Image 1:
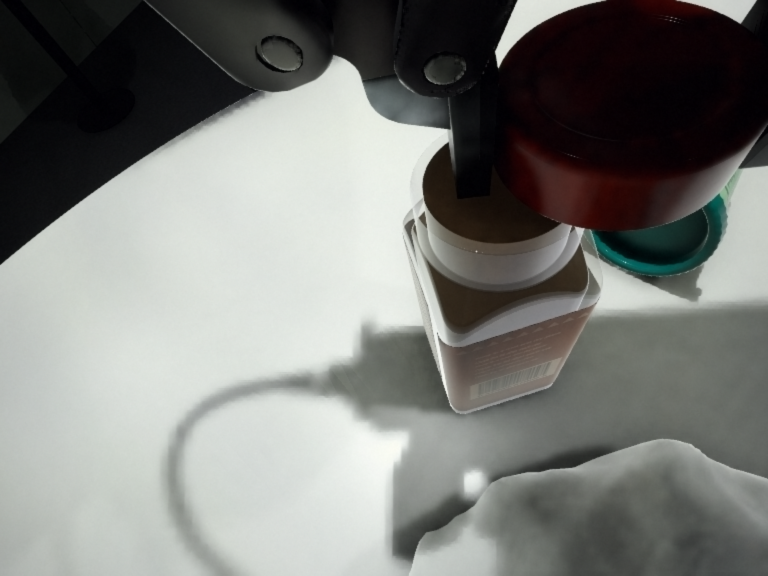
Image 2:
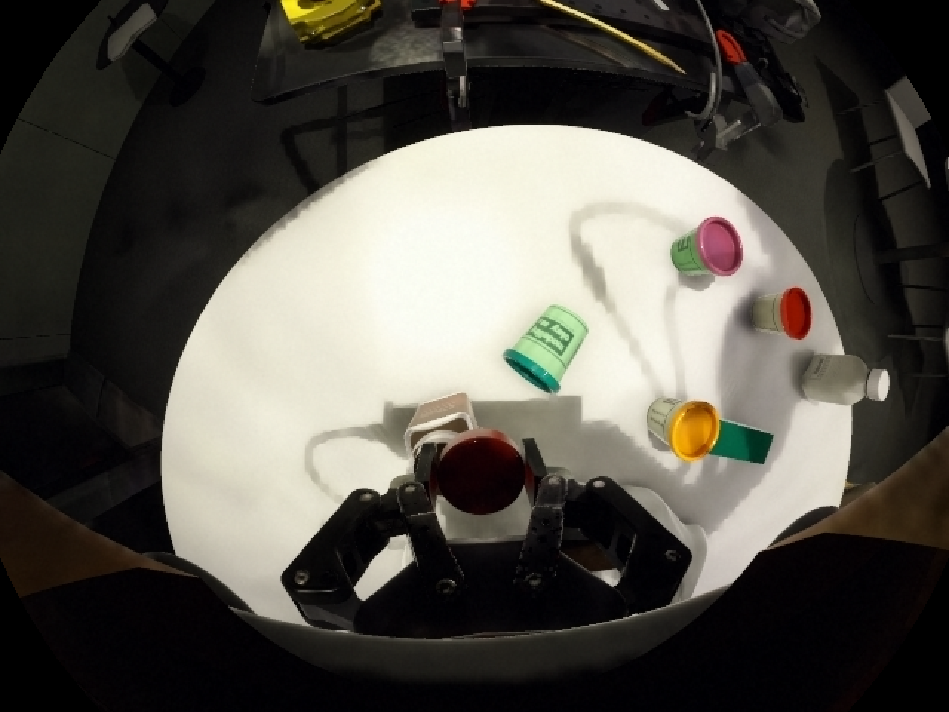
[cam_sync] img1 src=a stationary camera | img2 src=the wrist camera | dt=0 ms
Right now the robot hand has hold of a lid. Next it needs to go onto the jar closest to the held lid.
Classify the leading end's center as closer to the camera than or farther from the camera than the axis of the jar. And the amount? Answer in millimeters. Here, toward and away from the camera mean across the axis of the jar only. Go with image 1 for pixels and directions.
Farther, 9.1 mm
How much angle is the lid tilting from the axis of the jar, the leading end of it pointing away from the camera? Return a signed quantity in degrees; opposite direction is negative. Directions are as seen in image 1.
1.3
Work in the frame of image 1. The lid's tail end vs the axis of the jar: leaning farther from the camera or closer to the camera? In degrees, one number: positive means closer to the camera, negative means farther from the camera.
1.3
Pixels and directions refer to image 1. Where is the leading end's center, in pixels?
[605, 139]
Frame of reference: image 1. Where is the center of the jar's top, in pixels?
[500, 178]
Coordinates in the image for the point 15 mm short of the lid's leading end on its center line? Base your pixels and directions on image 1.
[627, 73]
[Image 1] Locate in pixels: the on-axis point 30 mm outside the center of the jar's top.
[510, 42]
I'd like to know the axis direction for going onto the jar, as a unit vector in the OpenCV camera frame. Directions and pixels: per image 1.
[0.17, 0.48, 0.86]
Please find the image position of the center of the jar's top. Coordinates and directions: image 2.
[443, 470]
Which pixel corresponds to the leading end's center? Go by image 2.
[480, 466]
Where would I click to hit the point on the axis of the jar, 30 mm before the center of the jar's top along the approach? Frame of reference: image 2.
[439, 494]
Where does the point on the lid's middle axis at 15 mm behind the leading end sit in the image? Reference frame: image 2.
[481, 478]
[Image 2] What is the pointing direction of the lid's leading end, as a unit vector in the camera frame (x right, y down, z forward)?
[-0.02, -0.10, 1.00]
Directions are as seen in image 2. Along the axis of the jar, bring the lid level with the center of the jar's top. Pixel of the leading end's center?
[480, 463]
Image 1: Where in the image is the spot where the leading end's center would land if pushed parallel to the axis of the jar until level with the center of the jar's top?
[600, 156]
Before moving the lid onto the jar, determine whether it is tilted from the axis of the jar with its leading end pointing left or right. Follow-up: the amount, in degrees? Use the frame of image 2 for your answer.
Right, 0.8°
